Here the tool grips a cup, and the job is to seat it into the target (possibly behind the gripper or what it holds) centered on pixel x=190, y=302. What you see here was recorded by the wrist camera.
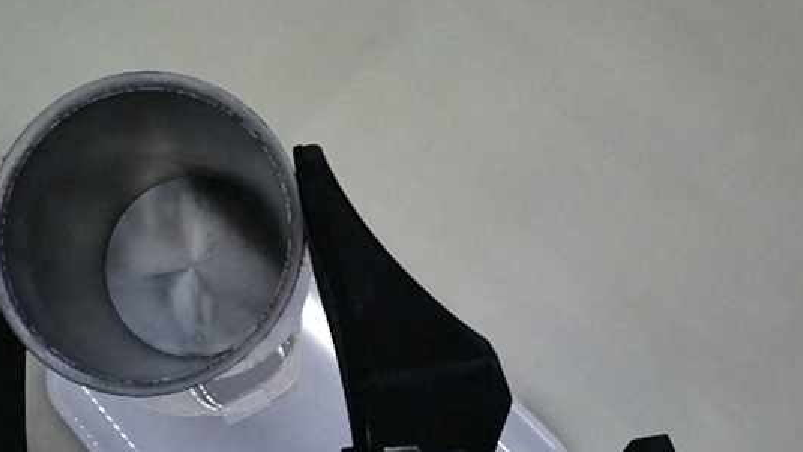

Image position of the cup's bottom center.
[201, 270]

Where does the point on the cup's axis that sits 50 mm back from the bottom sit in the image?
[168, 249]

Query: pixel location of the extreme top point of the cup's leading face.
[199, 163]

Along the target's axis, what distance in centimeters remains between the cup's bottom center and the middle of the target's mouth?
Hard to tell when looking along the axis: probably 2.80 to 5.50 cm. A side view would help.

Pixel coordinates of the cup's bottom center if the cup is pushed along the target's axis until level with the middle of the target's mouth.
[214, 289]

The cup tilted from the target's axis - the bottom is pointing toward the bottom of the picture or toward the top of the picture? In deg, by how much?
up, 6 deg

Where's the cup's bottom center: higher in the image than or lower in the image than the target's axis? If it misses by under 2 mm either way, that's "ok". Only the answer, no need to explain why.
higher

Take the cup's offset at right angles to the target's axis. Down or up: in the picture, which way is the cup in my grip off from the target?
up

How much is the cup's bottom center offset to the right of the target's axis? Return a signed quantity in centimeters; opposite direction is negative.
+0.88

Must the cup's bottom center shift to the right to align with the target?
no
